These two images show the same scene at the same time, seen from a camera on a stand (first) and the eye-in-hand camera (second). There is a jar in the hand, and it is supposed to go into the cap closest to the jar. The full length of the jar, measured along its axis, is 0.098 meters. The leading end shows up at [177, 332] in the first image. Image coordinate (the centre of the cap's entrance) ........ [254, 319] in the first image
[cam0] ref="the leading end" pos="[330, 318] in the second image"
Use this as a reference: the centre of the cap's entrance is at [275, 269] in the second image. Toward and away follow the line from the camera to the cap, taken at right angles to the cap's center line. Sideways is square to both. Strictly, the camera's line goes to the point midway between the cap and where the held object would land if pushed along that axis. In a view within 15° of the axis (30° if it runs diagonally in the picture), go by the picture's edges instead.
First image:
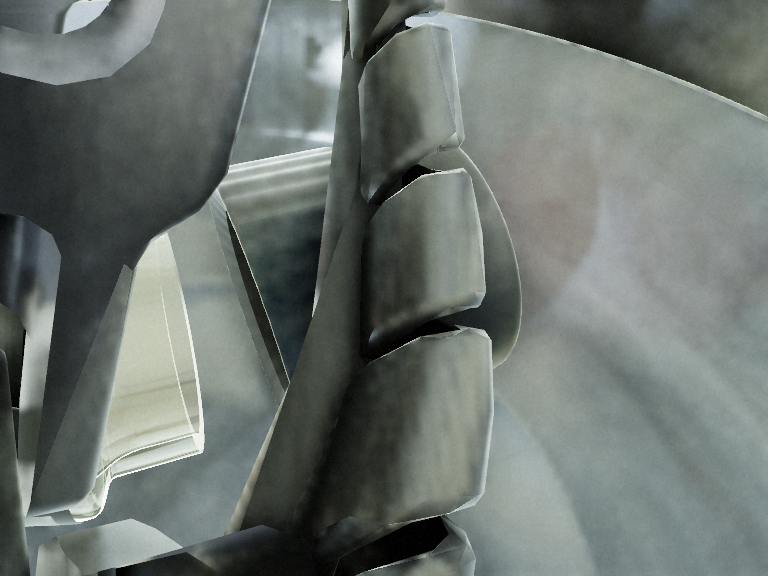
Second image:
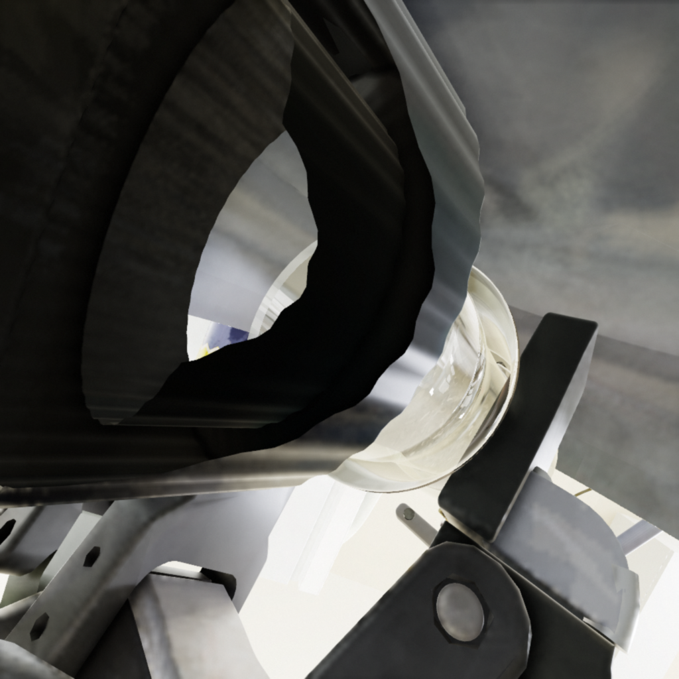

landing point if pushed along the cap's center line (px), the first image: [251, 307]
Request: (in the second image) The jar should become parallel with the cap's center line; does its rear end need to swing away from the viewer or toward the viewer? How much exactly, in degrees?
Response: 0°
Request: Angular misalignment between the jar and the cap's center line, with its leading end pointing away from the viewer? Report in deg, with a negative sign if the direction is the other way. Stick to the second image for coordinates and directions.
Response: 0
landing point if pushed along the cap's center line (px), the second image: [266, 292]
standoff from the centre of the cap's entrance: 10.5 mm
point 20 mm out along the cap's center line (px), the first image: [112, 367]
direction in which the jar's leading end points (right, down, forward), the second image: [-0.55, -0.40, -0.74]
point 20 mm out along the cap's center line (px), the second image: [376, 318]
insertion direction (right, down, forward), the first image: [0.90, -0.32, 0.30]
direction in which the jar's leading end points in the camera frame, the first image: [0.89, -0.16, 0.43]
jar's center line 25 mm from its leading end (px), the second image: [404, 376]
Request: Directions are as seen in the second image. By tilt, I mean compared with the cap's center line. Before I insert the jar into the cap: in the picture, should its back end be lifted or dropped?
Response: Lifted
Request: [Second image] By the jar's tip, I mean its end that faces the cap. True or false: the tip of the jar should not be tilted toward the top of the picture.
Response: True
